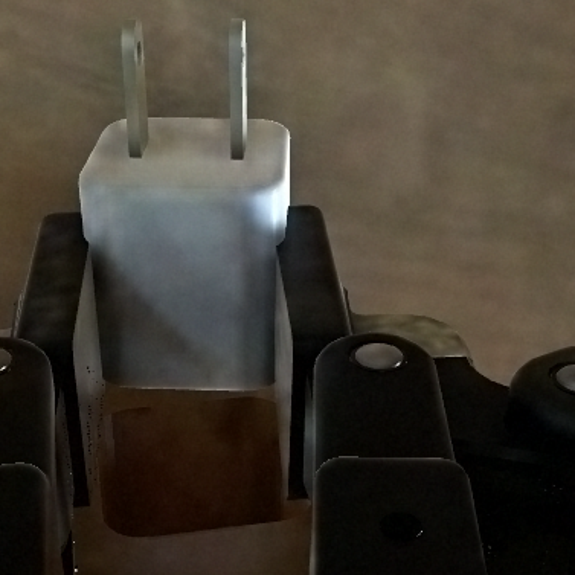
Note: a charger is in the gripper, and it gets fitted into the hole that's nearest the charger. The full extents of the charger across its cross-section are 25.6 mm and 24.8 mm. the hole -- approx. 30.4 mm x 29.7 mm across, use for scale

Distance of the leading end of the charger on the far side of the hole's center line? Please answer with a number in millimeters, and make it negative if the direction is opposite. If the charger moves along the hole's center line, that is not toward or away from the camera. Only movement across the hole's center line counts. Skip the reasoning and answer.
2.6
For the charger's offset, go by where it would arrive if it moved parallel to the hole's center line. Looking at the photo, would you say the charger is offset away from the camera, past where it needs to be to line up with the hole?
Yes
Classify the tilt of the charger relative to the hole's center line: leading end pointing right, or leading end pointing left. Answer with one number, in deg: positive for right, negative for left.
0
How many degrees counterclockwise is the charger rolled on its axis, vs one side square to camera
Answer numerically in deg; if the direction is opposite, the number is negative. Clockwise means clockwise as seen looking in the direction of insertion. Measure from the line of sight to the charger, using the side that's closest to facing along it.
-7
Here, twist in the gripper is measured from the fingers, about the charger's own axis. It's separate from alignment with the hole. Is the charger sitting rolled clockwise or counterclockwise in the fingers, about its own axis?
clockwise
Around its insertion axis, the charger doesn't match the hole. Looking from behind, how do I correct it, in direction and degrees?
Counter-clockwise by 14°
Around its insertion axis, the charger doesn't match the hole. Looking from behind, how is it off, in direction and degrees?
Clockwise by 14°
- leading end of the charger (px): [196, 343]
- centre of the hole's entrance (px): [199, 460]
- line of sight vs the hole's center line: 52°
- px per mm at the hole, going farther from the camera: 4.2
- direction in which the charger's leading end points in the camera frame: [0.01, 0.86, 0.52]
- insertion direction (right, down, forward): [0.00, 0.85, 0.53]
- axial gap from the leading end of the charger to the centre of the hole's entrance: 18.6 mm
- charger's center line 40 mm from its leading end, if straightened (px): [187, 57]
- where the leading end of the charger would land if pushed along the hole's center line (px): [200, 450]
